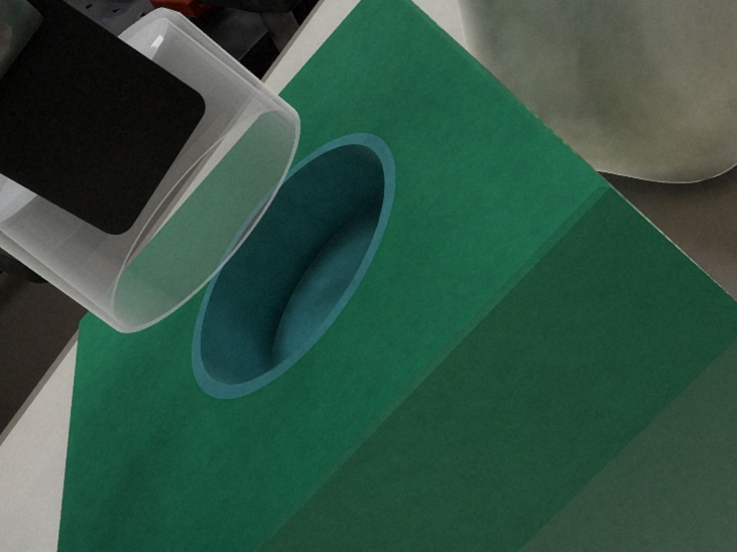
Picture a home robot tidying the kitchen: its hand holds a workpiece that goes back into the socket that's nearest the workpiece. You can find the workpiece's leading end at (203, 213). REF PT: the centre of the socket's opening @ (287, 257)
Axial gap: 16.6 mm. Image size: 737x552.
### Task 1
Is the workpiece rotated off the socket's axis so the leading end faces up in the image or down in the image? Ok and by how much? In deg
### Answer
4 degrees down

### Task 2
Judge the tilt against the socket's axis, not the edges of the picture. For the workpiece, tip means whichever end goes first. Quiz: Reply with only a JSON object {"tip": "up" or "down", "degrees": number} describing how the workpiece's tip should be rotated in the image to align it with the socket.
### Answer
{"tip": "up", "degrees": 4}

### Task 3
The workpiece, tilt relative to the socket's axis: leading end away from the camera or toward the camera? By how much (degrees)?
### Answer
1 degree toward

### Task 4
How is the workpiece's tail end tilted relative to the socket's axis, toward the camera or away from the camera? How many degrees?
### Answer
1 degree away

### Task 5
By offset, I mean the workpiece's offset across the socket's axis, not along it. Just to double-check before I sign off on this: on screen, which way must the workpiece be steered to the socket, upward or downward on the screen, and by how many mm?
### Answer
Upward, 1.4 mm

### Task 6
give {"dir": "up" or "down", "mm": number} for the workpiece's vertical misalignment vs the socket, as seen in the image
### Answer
{"dir": "down", "mm": 1.4}

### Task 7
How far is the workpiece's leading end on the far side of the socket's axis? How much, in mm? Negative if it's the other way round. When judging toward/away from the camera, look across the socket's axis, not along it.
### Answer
1.4

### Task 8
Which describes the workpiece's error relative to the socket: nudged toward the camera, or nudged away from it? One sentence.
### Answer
It's nudged away from the camera.
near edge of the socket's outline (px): (345, 293)
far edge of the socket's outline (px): (243, 229)
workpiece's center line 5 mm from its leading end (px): (180, 195)
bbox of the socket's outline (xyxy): [200, 144, 384, 384]
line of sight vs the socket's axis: 65 degrees
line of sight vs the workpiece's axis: 72 degrees
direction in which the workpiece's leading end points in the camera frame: [0.66, 0.61, 0.45]
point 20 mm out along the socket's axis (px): (194, 197)
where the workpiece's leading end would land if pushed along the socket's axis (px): (280, 262)
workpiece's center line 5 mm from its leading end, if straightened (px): (179, 197)
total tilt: 5 degrees
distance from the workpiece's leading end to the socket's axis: 2.0 mm
